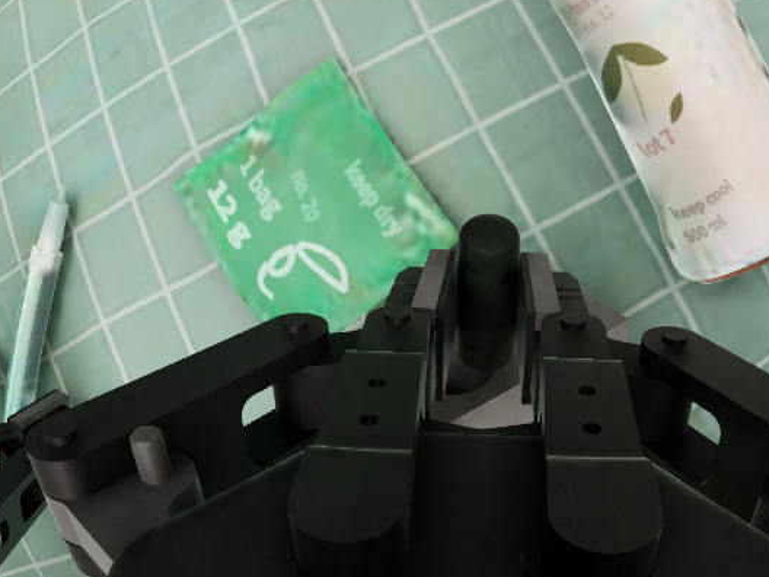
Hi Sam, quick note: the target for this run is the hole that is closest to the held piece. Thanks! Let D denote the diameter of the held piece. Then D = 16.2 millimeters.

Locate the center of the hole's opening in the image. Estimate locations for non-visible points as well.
(454, 368)
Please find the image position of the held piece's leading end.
(485, 347)
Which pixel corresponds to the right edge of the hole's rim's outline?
(494, 367)
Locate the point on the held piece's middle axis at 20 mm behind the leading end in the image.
(487, 297)
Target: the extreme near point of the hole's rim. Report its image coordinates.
(453, 394)
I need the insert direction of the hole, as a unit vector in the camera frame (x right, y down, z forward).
[0.01, 0.92, 0.39]
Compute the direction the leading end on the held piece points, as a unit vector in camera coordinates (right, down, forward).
[0.00, 0.80, 0.60]
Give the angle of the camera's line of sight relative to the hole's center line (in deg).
49.8
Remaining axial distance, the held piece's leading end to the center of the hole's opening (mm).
6 mm
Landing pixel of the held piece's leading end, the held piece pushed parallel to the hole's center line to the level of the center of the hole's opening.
(485, 363)
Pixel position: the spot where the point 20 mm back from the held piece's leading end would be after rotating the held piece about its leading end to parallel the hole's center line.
(485, 285)
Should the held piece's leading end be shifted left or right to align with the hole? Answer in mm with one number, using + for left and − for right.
9
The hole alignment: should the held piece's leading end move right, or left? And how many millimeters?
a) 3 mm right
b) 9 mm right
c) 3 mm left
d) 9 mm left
d
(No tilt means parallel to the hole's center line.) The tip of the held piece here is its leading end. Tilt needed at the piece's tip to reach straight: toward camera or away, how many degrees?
Toward, 13.5°
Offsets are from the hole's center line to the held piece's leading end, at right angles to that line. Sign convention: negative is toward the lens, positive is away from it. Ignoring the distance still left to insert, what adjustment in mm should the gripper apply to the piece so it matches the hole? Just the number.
-2
